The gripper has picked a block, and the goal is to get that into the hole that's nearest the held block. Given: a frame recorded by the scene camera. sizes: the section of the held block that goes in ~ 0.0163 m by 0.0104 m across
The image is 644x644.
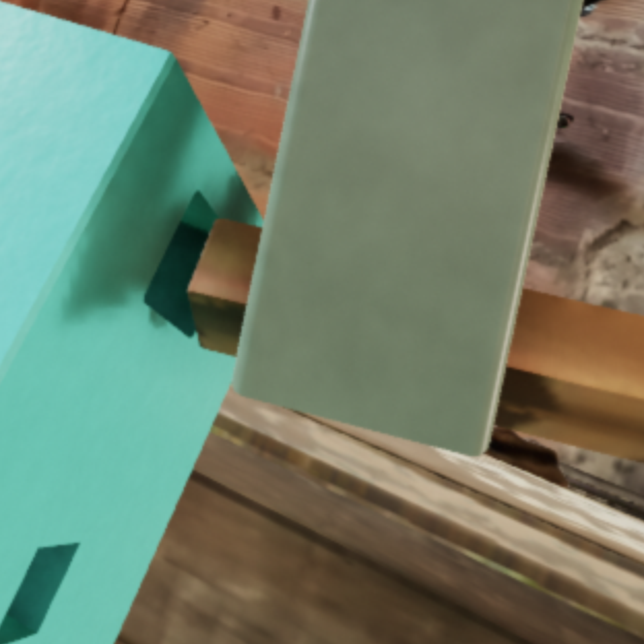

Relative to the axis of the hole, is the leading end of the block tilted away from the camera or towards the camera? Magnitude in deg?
Towards, 5 deg
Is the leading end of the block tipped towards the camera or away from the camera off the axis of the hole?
Towards
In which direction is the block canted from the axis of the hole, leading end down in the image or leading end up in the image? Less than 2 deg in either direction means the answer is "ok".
Down
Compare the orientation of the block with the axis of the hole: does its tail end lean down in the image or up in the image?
Up
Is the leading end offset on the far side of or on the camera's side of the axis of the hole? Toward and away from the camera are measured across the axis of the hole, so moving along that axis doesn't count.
Camera's side
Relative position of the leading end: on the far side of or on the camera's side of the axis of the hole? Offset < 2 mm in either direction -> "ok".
Camera's side
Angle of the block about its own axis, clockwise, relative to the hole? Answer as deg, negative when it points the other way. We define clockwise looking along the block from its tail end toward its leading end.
14
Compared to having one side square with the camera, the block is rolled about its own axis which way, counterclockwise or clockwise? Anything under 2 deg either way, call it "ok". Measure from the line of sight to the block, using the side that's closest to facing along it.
Clockwise
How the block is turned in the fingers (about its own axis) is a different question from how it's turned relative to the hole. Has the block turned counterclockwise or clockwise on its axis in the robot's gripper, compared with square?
Clockwise
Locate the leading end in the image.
(203, 284)
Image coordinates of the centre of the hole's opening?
(194, 269)
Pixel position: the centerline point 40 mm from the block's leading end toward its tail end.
(542, 366)
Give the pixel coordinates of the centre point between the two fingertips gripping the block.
(371, 367)
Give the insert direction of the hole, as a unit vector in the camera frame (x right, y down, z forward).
[-0.90, -0.32, 0.30]
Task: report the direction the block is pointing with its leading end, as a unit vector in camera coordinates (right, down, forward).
[-0.96, -0.21, 0.20]
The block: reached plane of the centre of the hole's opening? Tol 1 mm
No
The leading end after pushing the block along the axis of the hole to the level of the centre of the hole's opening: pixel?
(163, 268)
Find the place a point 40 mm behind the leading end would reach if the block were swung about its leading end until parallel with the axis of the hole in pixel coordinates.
(533, 417)
